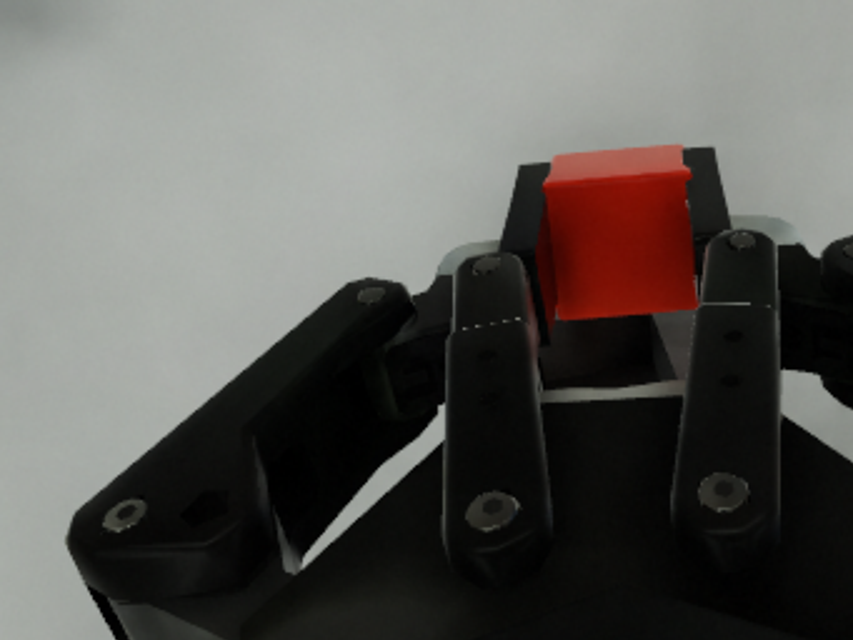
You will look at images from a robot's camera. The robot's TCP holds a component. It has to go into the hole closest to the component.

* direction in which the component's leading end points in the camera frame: [0.10, 0.97, 0.22]

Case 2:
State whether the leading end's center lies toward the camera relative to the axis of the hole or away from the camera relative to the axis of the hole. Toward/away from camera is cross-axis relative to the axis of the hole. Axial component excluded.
toward

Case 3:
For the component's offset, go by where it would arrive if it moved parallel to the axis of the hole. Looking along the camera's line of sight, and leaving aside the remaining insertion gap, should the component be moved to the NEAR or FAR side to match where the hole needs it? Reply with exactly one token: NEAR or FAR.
FAR
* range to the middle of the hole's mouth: 21.5 cm

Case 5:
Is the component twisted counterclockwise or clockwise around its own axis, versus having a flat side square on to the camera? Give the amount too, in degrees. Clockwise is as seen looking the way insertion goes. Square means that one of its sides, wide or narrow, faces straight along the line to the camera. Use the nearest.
clockwise, 2 degrees
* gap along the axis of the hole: 19 mm
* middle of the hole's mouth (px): (587, 353)

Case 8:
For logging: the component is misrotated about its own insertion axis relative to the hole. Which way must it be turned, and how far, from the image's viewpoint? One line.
counterclockwise 10 degrees

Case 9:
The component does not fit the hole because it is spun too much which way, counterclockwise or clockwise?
clockwise
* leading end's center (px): (630, 292)
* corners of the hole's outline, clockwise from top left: (505, 327), (647, 303), (679, 383), (514, 413)

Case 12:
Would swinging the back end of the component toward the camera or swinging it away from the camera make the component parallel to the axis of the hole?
toward

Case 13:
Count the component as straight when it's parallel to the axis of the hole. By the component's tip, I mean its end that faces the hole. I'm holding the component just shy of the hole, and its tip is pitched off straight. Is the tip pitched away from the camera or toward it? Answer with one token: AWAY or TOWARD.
TOWARD
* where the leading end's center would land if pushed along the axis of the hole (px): (638, 366)
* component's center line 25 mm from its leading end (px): (619, 181)
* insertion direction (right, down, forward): [0.10, 0.92, 0.39]
